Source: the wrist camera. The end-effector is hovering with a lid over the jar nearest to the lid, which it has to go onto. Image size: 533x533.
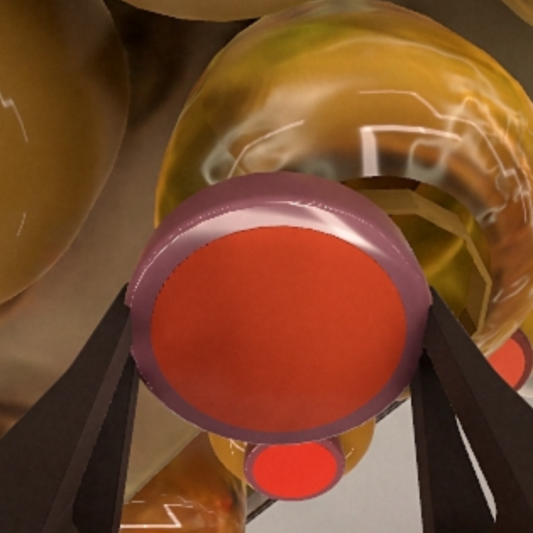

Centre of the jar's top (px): (376,310)
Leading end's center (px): (277,305)
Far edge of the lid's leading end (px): (300,408)
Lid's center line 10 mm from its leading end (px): (278,328)
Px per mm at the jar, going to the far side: 3.0
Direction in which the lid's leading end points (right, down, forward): [-0.02, -0.53, 0.85]
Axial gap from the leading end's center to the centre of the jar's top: 0.008 m
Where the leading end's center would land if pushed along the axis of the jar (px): (276,288)
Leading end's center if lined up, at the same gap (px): (381,327)

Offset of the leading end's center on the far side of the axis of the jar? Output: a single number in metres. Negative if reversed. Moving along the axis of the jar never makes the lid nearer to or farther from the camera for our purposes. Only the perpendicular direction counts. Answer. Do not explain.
-0.012

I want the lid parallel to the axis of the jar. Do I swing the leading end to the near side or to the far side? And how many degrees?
1 degree to the near side
